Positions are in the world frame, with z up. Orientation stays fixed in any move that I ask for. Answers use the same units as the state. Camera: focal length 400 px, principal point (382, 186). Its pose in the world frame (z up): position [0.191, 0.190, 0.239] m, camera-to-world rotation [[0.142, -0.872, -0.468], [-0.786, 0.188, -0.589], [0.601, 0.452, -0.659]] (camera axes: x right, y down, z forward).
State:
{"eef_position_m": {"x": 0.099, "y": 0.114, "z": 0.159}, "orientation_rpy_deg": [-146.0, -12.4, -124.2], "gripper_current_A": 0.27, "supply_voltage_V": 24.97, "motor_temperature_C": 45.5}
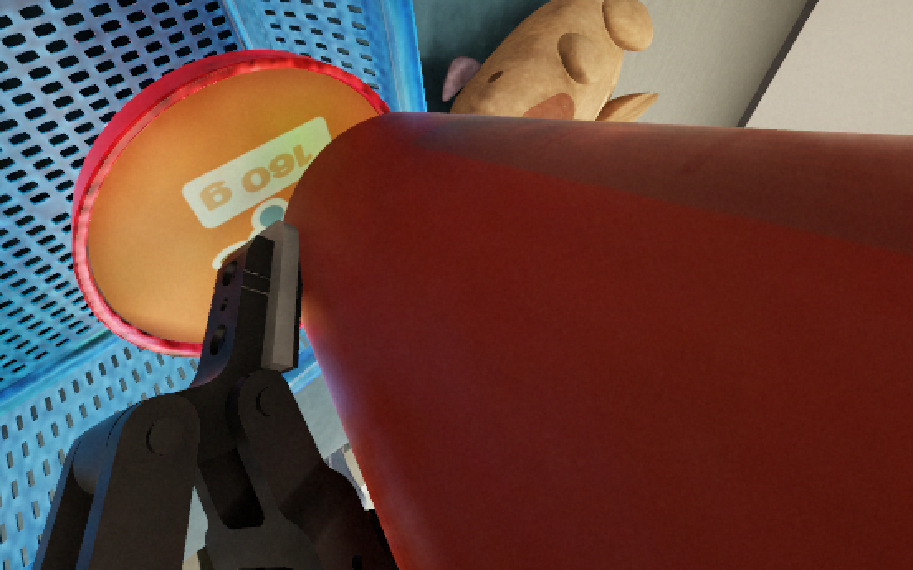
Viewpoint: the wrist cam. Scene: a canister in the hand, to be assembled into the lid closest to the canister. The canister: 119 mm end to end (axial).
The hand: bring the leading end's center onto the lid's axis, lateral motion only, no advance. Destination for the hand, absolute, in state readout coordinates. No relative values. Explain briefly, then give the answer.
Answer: Now at {"x": 0.099, "y": 0.114, "z": 0.159}
Move by {"x": -0.003, "y": 0.034, "z": 0.000}
x: 0.099 - 0.003 = 0.096
y: 0.114 + 0.034 = 0.148
z: 0.159 + 0.000 = 0.159
Answer: {"x": 0.096, "y": 0.148, "z": 0.159}
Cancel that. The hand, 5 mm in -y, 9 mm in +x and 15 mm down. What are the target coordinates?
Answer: {"x": 0.108, "y": 0.109, "z": 0.144}
